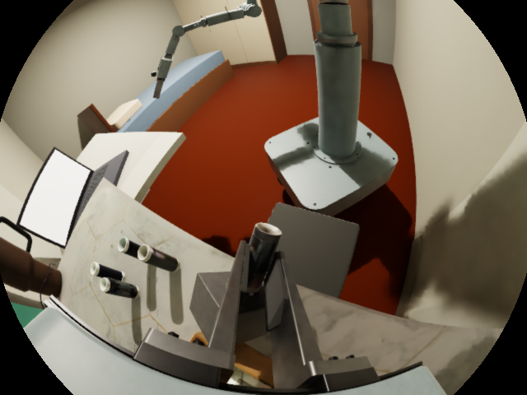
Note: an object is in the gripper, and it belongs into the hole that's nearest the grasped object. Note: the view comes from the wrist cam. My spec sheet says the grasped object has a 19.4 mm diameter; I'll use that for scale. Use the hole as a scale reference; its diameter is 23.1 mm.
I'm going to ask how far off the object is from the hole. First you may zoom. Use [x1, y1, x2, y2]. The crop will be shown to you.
[220, 200, 330, 310]
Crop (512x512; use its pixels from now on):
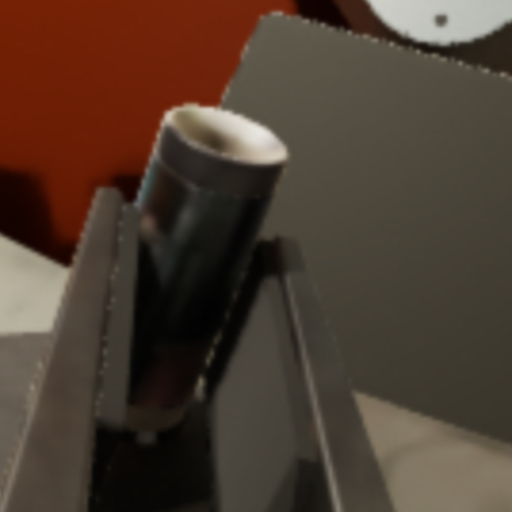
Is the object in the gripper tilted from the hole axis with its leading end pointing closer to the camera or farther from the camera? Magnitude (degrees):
5 deg farther
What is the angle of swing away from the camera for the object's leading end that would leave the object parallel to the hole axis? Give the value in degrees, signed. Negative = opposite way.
-5
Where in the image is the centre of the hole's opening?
(126, 401)
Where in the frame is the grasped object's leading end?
(131, 394)
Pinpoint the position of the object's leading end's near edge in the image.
(118, 428)
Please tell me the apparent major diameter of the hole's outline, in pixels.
134
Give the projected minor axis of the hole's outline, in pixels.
72
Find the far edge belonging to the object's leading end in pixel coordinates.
(143, 364)
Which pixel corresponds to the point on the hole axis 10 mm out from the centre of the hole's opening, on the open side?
(144, 356)
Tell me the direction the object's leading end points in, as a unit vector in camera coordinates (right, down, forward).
[-0.31, 0.93, 0.21]
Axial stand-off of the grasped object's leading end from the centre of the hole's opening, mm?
1.9 mm
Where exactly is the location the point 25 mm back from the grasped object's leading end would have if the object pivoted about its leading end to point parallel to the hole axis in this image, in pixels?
(178, 275)
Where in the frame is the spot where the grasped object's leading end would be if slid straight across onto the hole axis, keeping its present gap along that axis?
(130, 393)
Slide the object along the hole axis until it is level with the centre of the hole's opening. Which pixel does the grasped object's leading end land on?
(128, 403)
